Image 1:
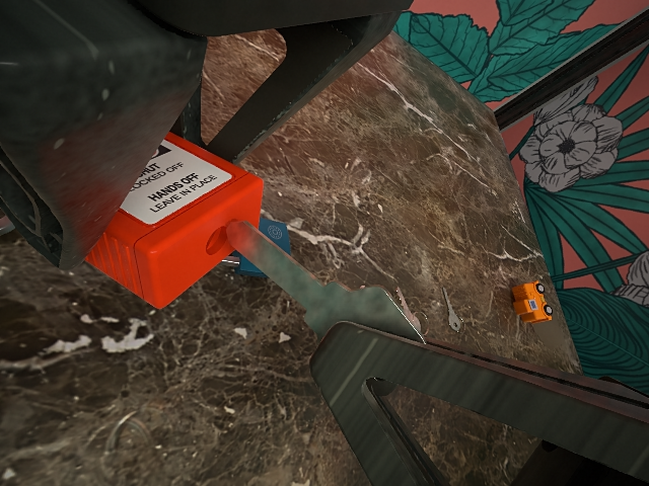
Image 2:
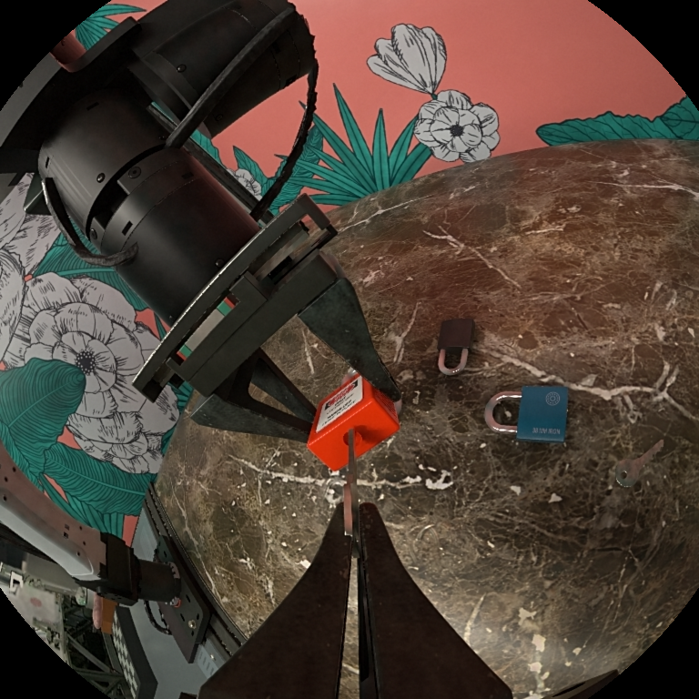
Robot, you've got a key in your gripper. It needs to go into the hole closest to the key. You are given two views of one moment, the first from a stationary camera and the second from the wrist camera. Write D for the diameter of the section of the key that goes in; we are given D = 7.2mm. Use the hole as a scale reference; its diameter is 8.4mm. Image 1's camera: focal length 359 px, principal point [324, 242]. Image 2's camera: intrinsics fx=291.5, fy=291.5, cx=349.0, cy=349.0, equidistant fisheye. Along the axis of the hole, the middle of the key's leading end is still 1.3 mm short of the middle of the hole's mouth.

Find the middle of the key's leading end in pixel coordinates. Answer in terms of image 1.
[229, 225]

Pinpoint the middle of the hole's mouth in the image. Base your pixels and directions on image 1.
[217, 240]

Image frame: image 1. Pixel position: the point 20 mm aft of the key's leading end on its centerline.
[289, 274]

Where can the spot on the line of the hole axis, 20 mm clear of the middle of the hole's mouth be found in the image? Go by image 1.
[282, 278]

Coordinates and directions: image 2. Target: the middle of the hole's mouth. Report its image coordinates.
[352, 438]

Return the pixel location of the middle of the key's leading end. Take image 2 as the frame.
[352, 430]

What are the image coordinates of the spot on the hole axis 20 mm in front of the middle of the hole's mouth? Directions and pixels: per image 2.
[351, 466]

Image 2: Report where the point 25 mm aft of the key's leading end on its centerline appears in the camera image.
[352, 475]

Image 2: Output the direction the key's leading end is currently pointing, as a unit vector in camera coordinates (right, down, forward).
[0.00, -0.42, 0.91]

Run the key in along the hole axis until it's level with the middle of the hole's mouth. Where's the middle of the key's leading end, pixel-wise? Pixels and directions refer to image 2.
[352, 429]

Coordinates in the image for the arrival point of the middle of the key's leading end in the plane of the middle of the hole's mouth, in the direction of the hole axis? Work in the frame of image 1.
[225, 223]

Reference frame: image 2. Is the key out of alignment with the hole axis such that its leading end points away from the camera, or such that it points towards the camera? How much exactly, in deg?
10 deg towards

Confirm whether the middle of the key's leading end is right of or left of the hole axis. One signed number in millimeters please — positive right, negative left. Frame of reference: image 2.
-0.2

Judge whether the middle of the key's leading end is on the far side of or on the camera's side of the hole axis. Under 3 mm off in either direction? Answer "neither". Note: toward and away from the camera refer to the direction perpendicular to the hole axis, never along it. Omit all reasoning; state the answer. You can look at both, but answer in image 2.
camera's side

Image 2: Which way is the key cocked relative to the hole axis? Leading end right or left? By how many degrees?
2 deg left

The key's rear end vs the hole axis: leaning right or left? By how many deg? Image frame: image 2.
2 deg right

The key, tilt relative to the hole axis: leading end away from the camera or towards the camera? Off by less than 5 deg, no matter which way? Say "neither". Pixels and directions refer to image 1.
neither
